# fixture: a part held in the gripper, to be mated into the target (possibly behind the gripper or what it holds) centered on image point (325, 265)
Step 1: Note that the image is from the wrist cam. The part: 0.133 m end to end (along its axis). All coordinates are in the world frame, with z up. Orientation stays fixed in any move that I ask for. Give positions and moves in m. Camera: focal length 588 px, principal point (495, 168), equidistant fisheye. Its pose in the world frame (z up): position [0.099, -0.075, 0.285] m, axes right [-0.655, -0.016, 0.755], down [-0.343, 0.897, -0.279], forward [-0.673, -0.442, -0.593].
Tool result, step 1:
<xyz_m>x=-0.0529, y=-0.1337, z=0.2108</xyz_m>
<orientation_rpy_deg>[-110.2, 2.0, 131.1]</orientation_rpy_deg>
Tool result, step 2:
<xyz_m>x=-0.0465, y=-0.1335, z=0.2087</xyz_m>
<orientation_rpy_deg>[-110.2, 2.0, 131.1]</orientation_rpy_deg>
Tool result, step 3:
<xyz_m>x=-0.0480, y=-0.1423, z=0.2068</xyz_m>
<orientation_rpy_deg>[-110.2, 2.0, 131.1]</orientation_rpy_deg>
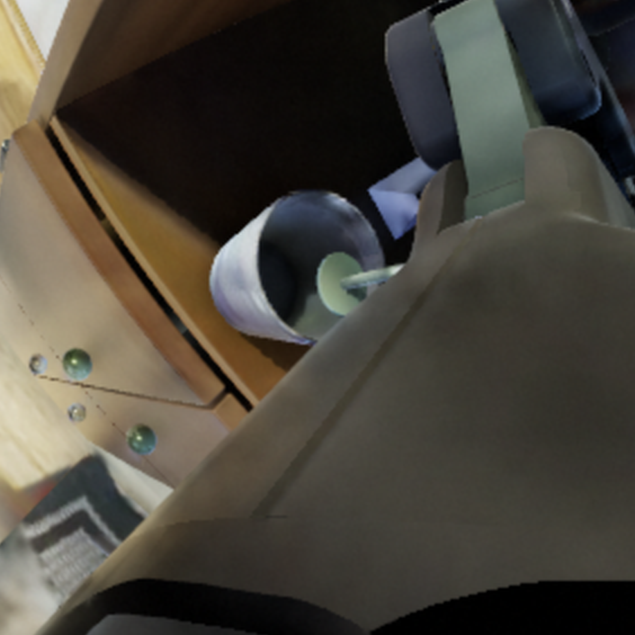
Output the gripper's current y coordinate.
-0.1423
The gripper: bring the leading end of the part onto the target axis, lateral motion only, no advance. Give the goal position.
x=-0.0454, y=-0.1513, z=0.2068
